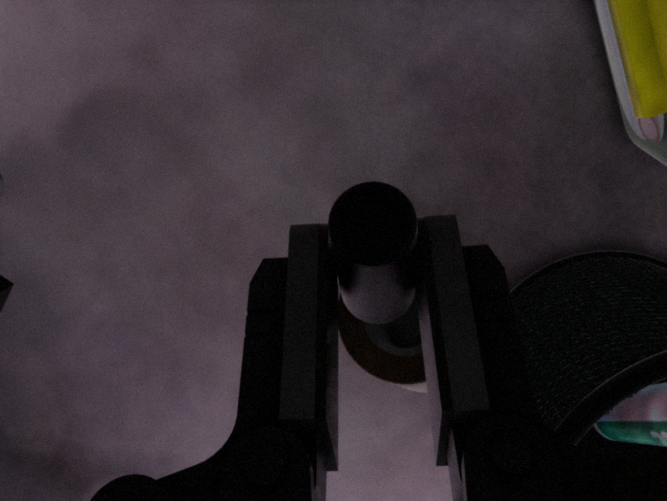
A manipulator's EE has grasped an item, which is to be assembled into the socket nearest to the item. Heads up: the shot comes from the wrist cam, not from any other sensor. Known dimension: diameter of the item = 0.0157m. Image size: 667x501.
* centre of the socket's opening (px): [405, 311]
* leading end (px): [377, 287]
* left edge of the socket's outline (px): [369, 313]
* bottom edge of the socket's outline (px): [406, 347]
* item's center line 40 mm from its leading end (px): [372, 228]
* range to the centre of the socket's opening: 16.4 cm
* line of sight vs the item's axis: 13°
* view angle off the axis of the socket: 12°

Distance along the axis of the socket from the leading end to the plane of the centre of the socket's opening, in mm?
Unclear from nearly end-on: probably 8 to 25 mm. A side view would settle it.
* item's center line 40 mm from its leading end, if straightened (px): [330, 238]
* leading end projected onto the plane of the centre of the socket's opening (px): [394, 304]

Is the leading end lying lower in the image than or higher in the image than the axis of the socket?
higher

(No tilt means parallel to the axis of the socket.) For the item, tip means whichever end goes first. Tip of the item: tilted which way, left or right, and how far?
9° to the left

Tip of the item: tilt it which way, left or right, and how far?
9° to the right

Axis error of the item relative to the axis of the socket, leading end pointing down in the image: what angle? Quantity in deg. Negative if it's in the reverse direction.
2

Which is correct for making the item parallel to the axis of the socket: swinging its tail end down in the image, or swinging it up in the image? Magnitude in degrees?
down, 2°
